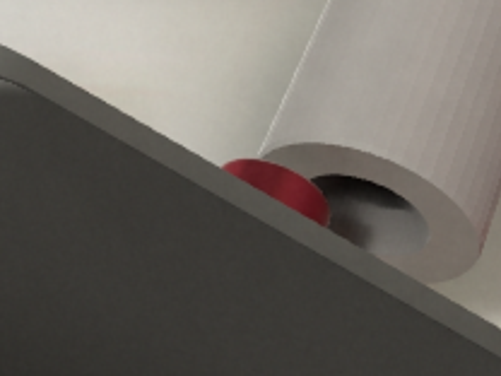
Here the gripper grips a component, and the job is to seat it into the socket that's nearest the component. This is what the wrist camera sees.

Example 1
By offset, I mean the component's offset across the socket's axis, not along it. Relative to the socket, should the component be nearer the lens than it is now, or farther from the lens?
Farther

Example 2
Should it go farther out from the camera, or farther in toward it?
Farther out from the camera, 4 mm.

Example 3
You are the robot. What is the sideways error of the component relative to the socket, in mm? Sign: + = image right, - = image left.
-8 mm
